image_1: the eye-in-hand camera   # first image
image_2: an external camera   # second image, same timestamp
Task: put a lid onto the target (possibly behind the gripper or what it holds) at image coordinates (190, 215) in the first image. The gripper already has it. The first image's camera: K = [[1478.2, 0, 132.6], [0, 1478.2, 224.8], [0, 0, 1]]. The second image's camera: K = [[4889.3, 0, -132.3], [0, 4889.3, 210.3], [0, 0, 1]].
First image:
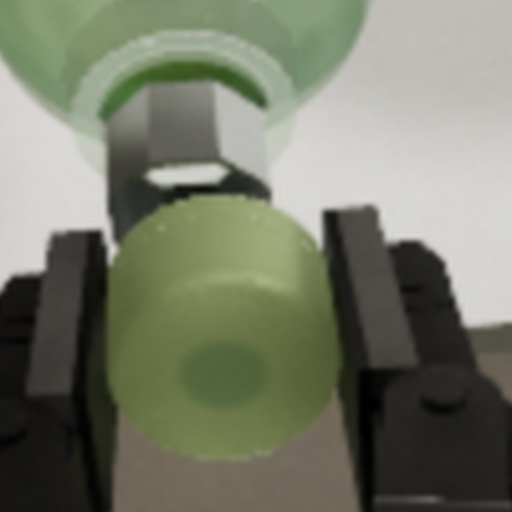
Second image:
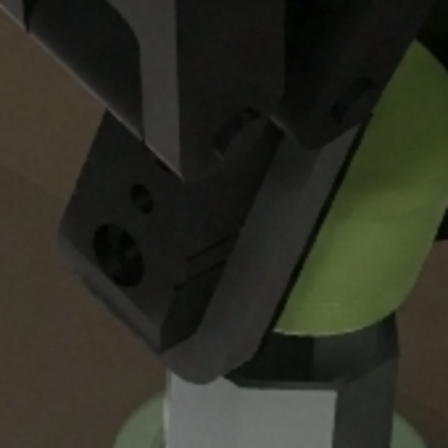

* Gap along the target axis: 13.8 mm
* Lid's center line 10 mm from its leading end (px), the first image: (221, 335)
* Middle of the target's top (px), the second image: (284, 322)
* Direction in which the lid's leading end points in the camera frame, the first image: [0.01, -0.53, 0.85]
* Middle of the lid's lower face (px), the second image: (276, 221)
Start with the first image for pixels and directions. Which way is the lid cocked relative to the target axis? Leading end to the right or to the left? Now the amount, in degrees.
1 degree right
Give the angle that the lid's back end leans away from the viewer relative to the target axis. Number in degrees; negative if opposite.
-17
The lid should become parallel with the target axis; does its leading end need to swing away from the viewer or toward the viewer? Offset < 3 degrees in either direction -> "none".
Toward
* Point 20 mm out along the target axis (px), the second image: (297, 155)
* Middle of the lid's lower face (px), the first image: (217, 290)
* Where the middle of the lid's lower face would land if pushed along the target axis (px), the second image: (268, 336)
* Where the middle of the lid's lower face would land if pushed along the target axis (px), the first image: (211, 210)
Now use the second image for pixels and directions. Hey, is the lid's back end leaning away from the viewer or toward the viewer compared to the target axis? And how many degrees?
11 degrees toward
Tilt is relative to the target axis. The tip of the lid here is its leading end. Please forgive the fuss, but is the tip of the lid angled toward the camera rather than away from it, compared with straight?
No
